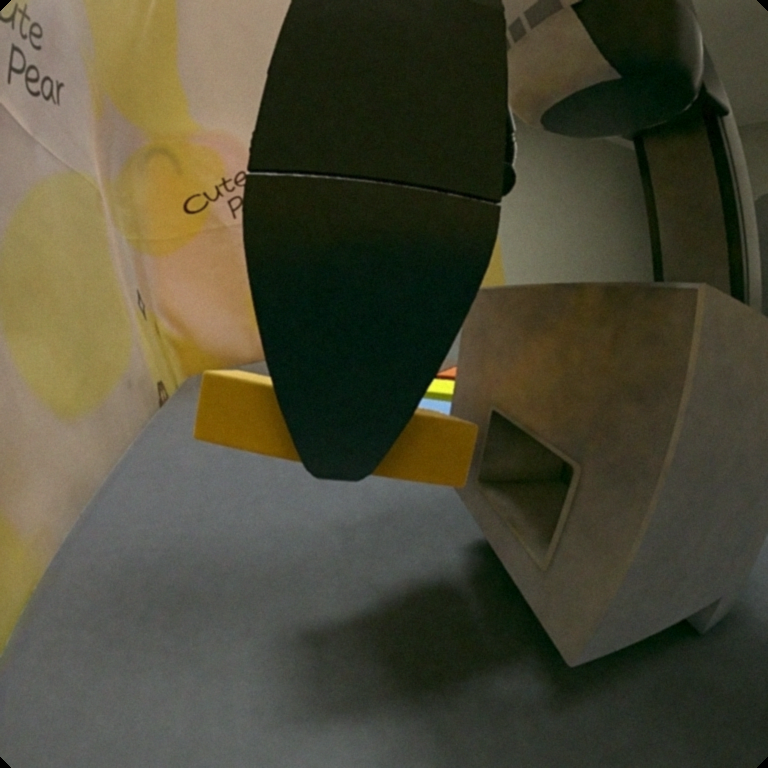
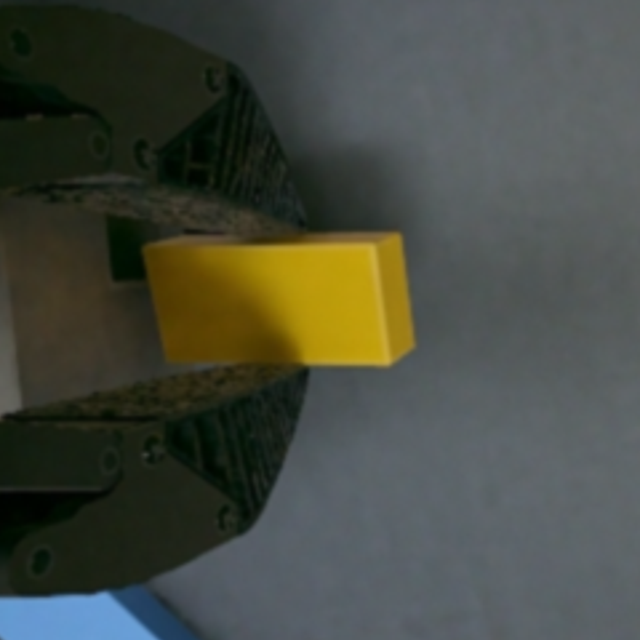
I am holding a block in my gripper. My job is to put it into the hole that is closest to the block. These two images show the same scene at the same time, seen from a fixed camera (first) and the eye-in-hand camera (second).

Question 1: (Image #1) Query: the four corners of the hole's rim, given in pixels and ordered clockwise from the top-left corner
(492, 408), (575, 467), (542, 564), (477, 481)

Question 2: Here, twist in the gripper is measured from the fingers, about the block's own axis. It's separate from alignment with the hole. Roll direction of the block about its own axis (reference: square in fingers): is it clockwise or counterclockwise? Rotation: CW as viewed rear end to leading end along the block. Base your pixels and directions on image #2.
Counterclockwise

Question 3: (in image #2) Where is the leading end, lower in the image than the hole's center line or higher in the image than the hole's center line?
Lower

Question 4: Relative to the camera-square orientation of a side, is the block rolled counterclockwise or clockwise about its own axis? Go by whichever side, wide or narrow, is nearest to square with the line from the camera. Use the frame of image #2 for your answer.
Counterclockwise

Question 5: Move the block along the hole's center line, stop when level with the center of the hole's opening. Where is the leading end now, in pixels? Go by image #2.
(145, 299)

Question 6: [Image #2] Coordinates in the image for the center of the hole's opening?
(133, 210)

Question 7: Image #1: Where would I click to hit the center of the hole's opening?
(515, 477)

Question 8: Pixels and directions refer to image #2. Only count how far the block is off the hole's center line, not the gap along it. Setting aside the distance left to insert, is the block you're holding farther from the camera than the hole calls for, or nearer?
Farther

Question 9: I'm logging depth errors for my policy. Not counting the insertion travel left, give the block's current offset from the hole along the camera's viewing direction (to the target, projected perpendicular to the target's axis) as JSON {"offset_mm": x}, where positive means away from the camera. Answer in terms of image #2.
{"offset_mm": 1.4}

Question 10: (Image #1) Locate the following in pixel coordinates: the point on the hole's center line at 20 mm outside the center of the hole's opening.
(421, 477)

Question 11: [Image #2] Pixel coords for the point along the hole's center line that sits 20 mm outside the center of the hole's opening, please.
(215, 207)

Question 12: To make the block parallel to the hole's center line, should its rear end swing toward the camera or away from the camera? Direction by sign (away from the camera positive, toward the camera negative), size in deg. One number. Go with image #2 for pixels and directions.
7

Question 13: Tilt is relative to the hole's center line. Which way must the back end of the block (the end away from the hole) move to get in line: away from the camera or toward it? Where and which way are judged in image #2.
Away from the camera

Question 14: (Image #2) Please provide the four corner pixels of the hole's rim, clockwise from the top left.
(97, 132), (153, 144), (164, 279), (111, 282)

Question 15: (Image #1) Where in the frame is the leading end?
(450, 444)

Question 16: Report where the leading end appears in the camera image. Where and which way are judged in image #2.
(173, 298)

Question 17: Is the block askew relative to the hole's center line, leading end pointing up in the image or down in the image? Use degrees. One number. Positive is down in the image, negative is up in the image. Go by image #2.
-1

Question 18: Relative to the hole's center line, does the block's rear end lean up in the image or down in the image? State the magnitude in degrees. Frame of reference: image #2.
1° down

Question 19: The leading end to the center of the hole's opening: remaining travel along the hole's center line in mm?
7.1 mm

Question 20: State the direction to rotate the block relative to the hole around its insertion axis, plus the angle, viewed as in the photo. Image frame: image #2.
clockwise, 11°

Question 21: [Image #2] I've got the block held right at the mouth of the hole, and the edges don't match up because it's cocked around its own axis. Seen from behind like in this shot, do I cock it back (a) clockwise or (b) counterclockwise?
a

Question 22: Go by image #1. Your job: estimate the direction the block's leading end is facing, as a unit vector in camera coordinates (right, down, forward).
[0.97, 0.20, 0.16]

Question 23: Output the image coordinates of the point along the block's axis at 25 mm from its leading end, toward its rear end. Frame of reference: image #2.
(267, 298)

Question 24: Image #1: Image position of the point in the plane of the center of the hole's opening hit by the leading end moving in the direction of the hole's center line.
(477, 445)

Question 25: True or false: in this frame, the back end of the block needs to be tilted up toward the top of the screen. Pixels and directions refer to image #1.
False

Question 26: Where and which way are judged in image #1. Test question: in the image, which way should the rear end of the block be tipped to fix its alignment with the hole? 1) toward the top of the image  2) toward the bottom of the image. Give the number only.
2
